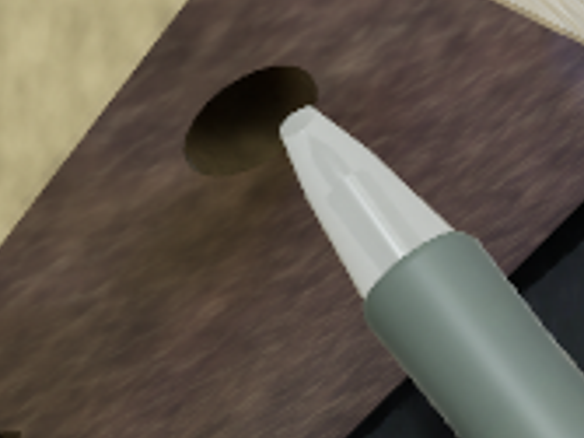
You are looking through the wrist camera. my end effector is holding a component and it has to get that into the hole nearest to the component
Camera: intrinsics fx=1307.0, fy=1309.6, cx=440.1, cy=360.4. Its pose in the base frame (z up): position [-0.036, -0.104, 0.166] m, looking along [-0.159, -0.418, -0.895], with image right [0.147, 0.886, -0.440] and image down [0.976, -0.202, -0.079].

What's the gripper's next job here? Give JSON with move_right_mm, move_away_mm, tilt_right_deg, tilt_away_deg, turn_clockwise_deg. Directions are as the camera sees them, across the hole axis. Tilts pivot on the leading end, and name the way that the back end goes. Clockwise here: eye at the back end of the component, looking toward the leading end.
{"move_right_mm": -3.2, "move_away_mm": -3.2, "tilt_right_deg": -2, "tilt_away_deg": -6, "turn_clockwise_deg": 0}

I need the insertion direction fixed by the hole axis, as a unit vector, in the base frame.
[-0.88, -0.47, 0.00]

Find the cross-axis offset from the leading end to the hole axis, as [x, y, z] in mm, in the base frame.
[1.0, -1.8, 4.0]

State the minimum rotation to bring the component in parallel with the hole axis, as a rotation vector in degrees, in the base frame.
[3, -5, 0]

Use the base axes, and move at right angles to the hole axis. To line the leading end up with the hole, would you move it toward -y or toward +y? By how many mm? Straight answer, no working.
1.8 mm -y
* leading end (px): (297, 121)
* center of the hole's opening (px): (251, 122)
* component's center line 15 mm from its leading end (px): (399, 254)
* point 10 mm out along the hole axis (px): (313, 210)
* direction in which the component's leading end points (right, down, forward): [-0.59, -0.77, 0.24]

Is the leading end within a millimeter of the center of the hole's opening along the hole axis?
yes
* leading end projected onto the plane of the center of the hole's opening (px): (294, 117)
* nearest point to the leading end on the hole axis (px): (254, 127)
